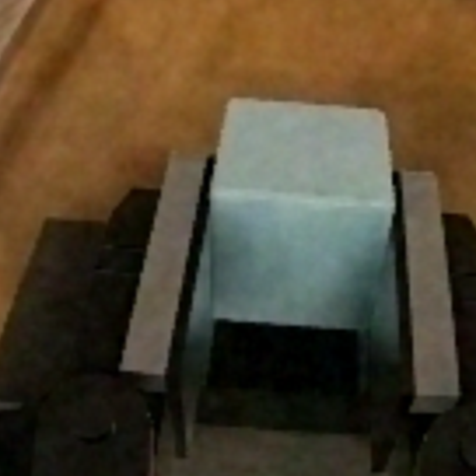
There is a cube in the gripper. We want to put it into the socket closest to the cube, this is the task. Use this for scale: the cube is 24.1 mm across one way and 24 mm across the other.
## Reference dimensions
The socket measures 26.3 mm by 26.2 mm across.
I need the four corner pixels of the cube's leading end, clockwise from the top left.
[225, 217], [366, 228], [370, 334], [207, 321]
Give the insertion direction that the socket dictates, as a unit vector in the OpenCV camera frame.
[-0.02, 0.74, 0.67]
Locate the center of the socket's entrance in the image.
[285, 323]
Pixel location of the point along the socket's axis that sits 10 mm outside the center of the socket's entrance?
[287, 282]
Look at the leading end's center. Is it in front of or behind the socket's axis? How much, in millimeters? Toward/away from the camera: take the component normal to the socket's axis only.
Behind, 4.5 mm
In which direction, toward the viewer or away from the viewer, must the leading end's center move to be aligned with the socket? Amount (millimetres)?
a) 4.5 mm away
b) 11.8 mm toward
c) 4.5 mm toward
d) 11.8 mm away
c
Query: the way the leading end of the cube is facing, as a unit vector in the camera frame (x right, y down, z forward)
[-0.06, 0.79, 0.61]
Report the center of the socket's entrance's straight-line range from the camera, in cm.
12.6 cm
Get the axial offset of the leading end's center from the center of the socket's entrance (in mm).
7.4 mm
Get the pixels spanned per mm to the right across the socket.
6.2
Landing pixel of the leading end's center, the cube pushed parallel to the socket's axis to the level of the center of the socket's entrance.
[291, 301]
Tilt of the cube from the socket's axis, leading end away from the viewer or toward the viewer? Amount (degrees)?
Toward, 4 degrees
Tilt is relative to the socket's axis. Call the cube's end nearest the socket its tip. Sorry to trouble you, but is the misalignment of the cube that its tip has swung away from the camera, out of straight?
No
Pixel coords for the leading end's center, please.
[292, 272]
